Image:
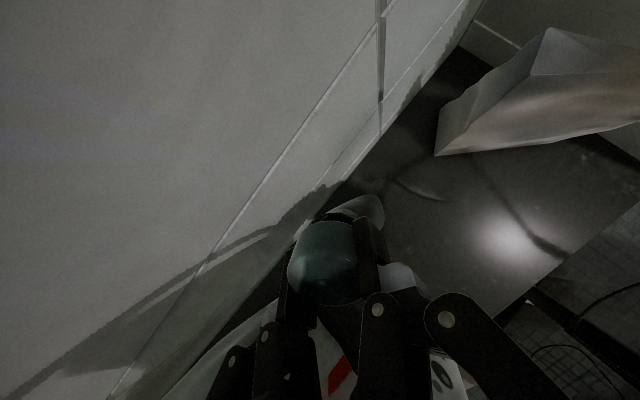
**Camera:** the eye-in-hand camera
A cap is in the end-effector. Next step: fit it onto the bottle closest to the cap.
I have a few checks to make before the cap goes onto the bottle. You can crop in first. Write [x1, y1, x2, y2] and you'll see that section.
[250, 170, 390, 310]
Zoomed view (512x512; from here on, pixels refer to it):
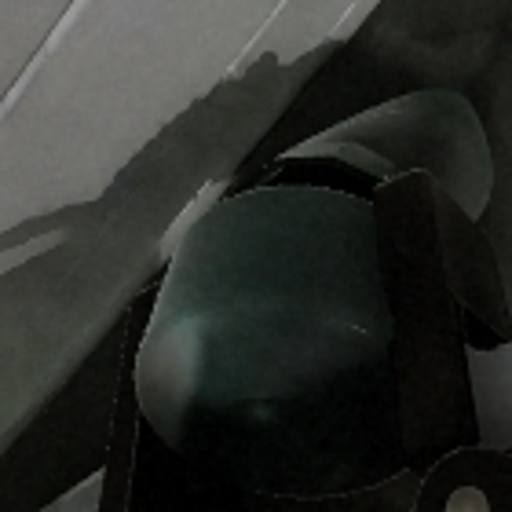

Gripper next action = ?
Swing the cap's back end 4° to the left and 27° toward the top of the picture, pivoting on its leading end. Then guide it straight on.

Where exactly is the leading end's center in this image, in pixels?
[299, 279]

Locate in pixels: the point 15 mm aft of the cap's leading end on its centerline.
[284, 360]

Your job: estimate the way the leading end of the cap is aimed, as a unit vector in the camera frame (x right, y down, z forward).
[0.17, -0.52, 0.84]

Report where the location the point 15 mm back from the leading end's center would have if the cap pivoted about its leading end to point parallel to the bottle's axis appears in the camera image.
[274, 313]

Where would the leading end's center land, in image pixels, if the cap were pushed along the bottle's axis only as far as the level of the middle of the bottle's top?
[312, 261]
